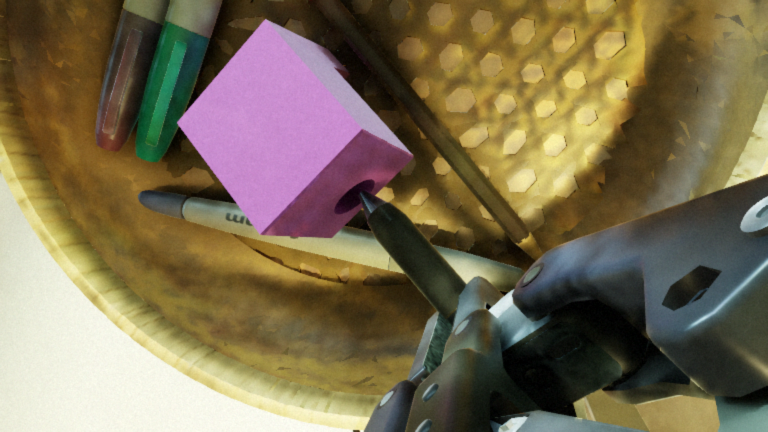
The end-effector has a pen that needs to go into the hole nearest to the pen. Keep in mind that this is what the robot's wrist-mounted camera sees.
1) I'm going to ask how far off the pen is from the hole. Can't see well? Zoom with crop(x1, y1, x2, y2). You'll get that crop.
crop(290, 110, 480, 300)
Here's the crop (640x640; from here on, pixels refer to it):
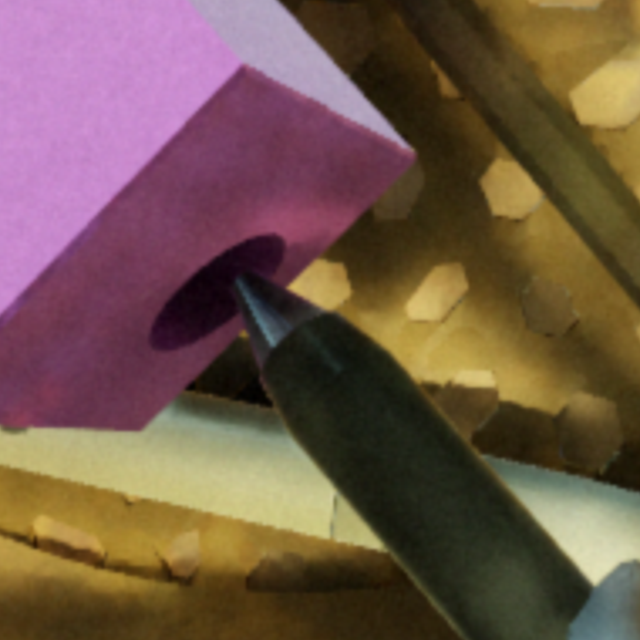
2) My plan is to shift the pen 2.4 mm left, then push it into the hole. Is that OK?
Yes. It's already straight, so go ahead.
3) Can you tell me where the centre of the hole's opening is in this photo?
(218, 293)
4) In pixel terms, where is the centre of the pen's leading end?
(240, 277)
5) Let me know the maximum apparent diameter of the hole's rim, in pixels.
171
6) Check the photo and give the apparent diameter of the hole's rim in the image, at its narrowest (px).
58
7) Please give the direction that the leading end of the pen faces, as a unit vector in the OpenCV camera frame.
[-0.62, -0.73, 0.29]
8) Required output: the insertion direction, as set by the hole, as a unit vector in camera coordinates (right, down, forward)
[-0.62, -0.73, 0.28]
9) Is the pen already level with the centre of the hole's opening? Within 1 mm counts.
yes
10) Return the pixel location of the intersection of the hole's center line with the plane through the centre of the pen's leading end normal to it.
(220, 296)
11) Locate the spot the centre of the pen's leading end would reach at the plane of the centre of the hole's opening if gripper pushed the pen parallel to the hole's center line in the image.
(238, 275)
